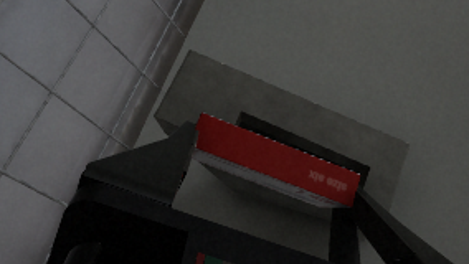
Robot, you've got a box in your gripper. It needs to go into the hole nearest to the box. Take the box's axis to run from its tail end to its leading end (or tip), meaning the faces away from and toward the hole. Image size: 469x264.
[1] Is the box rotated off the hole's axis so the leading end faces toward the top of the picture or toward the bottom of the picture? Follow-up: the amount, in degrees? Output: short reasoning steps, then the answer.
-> Leading end at (257, 167)
30 mm back along its center line: (273, 161)
If it were straight, that would be at (260, 156)
The difference has a component of 5.2 px toward the bottom of the picture
At about 2.63 px/mm, that's 5.2 / 2.63 = 2.0 mm
Its tail end leans asin(2.0 / 30) = 4° that way, so its leading end points toward the top of the picture
Answer: 4 degrees up

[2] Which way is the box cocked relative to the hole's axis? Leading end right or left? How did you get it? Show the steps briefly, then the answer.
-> Leading end at (257, 167)
30 mm back along its center line: (273, 161)
If it were straight, that would be at (260, 156)
The difference has a component of 13.4 px right
At about 2.61 px/mm, that's 13.4 / 2.61 = 5.1 mm
Its tail end leans asin(5.1 / 30) = 10° that way, so its leading end points left
Answer: left

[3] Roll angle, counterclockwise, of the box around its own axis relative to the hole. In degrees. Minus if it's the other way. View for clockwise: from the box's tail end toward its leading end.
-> 4

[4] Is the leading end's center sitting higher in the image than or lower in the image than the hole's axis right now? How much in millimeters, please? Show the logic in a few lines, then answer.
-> Leading end at (257, 167), hole at (299, 152)
Gap along the axis ≈ 7.2 mm
Pushed straight in, it lands at (256, 169)
Its miss has a component of 18.3 px toward the bottom of the picture
Scale that way ≈ 2.19 px/mm
Offset = 18.3 / 2.19 = 8.4 mm
Answer: 8.4 mm lower

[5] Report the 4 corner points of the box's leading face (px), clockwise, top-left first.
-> (193, 127), (327, 179), (319, 207), (181, 155)

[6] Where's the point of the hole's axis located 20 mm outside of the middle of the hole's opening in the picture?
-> (305, 143)

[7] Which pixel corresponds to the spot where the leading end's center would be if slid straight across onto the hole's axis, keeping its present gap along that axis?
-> (301, 149)

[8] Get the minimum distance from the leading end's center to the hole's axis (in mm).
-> 21.8
